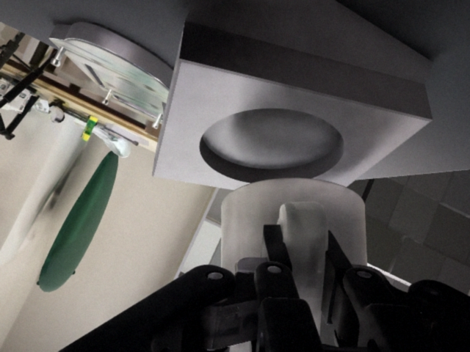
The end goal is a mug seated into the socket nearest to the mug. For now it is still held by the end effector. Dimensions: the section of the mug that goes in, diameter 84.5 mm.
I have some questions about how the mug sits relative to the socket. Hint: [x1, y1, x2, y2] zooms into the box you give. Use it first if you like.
[160, 0, 440, 280]
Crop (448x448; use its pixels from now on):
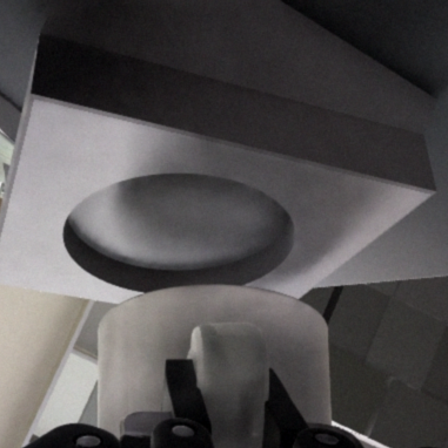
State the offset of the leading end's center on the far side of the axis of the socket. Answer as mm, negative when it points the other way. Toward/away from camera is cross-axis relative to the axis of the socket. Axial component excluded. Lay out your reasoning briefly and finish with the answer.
Leading end at (209, 333), socket at (176, 244)
Gap along the axis ≈ 32.1 mm
Pushed straight in, it lands at (208, 259)
Its miss has a component of 15.7 px away from the camera
Scale that way ≈ 1.29 px/mm
Offset = 15.7 / 1.29 = 12.2 mm
Answer: 12.2
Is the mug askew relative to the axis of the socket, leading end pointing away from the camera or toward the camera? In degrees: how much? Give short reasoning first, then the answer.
If it were straight, the mug would be seen about 67° from end-on
It's seen about 68° from end-on
Its tail end leans 68 - 67 = 1° away from the camera, so its leading end points toward the camera
Answer: 1° toward
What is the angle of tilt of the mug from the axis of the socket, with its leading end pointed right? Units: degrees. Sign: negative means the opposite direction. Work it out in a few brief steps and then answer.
Leading end at (209, 333)
30 mm back along its center line: (211, 411)
If it were straight, that would be at (211, 411)
The difference has a component of 0.2 px left
At about 2.86 px/mm, that's 0.2 / 2.86 = 0.1 mm
Its tail end leans asin(0.1 / 30) = 0° that way
Answer: 0
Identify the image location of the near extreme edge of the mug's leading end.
(212, 282)
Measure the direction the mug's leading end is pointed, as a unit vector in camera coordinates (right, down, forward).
[0.05, -0.89, 0.45]
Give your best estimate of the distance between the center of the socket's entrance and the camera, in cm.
24.3 cm
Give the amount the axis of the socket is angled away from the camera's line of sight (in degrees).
59
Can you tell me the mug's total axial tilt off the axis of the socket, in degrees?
1
